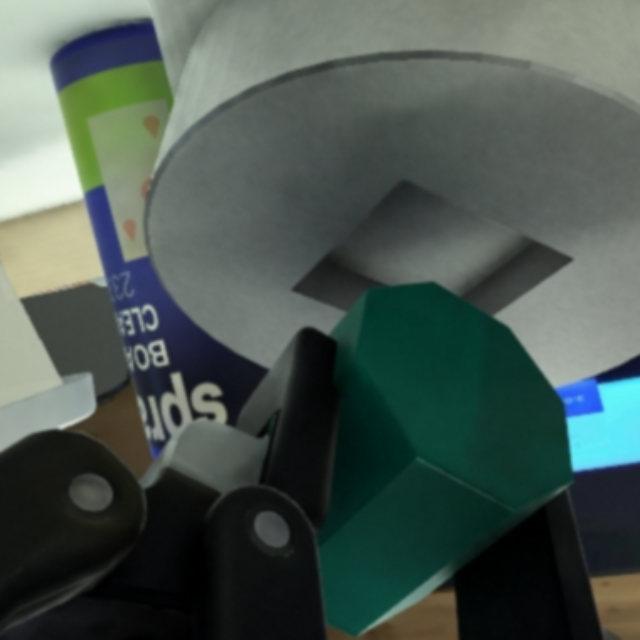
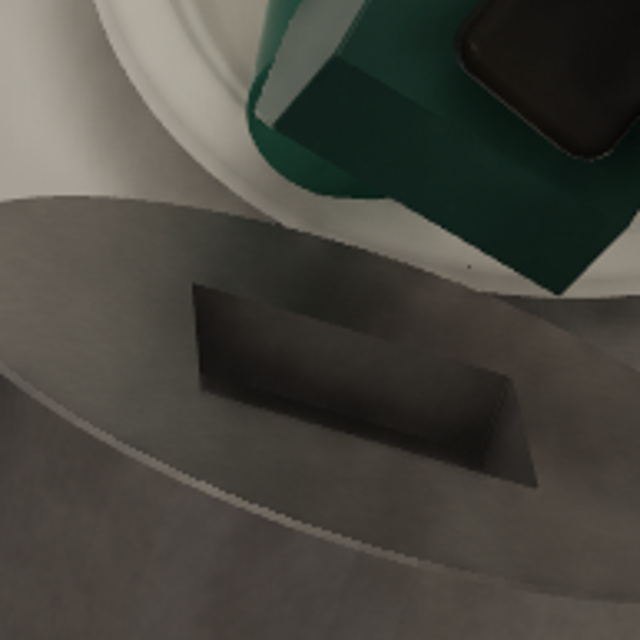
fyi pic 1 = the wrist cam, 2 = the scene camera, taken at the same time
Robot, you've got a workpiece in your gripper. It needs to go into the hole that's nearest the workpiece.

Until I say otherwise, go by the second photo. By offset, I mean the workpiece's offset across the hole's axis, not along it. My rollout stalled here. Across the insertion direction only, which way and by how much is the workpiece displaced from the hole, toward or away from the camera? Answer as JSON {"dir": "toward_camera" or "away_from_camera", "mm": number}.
{"dir": "away_from_camera", "mm": 3}

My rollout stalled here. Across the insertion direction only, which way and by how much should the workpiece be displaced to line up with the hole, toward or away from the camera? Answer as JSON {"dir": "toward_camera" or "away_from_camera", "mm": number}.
{"dir": "toward_camera", "mm": 3}

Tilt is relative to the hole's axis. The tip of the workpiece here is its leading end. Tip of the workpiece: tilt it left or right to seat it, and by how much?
Right by 11°

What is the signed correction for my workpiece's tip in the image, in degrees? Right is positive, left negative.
11°

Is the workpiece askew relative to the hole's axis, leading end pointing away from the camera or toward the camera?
Toward

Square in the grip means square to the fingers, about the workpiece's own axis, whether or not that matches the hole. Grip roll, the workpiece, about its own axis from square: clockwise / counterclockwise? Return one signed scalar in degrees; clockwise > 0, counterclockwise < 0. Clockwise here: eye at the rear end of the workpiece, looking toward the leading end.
-1
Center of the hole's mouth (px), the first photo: [426, 275]
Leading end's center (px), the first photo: [404, 373]
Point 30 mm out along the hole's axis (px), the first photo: [423, 416]
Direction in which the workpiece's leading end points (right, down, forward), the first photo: [0.11, -0.55, 0.83]
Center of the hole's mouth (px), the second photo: [361, 383]
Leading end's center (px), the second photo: [405, 205]
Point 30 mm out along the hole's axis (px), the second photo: [442, 156]
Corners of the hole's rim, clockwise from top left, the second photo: [191, 282], [511, 377], [539, 490], [200, 390]
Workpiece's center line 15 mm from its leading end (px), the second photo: [470, 96]
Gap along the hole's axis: 22 mm
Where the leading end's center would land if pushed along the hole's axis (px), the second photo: [346, 370]
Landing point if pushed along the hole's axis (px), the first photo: [407, 273]
